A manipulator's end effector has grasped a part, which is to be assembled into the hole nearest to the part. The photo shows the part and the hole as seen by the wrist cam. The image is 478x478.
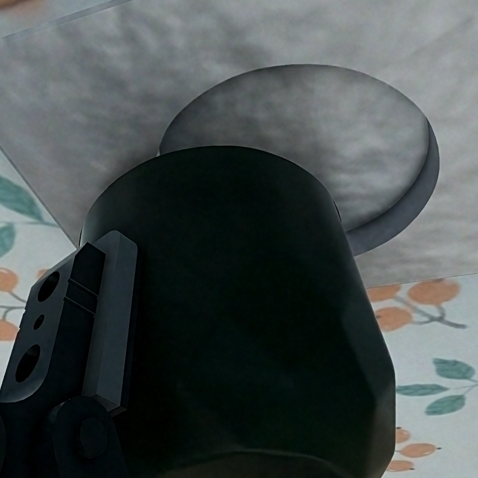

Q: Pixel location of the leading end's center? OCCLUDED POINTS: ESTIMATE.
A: (211,256)
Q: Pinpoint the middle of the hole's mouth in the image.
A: (291,183)
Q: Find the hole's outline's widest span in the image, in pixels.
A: 285 px
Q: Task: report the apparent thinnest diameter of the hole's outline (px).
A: 202 px
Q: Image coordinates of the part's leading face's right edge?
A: (342,243)
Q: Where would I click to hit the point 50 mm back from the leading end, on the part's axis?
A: (232,419)
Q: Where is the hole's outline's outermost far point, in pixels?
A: (286,268)
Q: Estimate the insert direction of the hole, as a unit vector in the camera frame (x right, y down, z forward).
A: [0.08, -0.64, 0.76]
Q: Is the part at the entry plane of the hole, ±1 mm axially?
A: no
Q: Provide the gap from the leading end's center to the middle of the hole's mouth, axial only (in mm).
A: 13.7 mm
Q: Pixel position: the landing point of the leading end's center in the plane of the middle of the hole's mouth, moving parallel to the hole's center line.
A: (213,221)
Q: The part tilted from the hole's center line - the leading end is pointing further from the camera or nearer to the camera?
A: further
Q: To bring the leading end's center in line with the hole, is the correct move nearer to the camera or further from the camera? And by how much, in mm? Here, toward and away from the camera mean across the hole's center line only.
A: nearer, 16.8 mm
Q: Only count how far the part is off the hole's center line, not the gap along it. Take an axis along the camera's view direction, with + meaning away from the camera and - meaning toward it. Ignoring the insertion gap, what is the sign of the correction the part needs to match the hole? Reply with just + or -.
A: -
